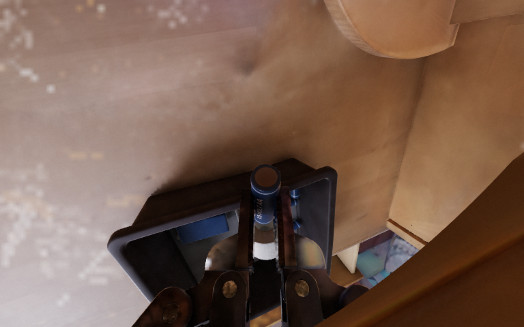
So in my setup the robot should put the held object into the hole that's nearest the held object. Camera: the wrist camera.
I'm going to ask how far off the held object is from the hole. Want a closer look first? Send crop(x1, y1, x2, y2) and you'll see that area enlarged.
crop(210, 130, 340, 260)
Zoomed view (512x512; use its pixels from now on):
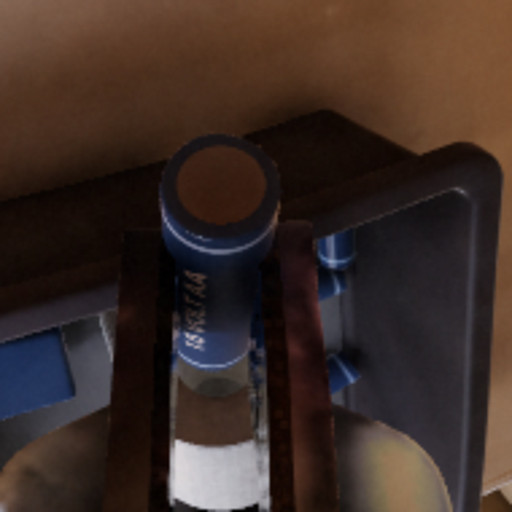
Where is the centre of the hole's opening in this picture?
(215, 355)
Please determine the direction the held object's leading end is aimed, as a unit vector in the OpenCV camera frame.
[-0.01, 0.59, 0.81]
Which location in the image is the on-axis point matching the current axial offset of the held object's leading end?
(212, 315)
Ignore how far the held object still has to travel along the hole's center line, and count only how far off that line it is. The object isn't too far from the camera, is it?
No, it isn't.
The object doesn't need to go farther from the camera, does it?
Yes, it does.
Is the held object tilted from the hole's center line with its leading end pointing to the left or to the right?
left
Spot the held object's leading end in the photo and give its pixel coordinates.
(210, 330)
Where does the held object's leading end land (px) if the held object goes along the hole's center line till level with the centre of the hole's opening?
(214, 370)
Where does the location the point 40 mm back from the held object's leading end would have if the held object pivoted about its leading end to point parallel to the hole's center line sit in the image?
(196, 167)
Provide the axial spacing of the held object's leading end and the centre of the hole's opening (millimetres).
13.4 mm
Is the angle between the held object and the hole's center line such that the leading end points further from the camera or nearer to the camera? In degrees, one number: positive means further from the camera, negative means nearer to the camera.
11
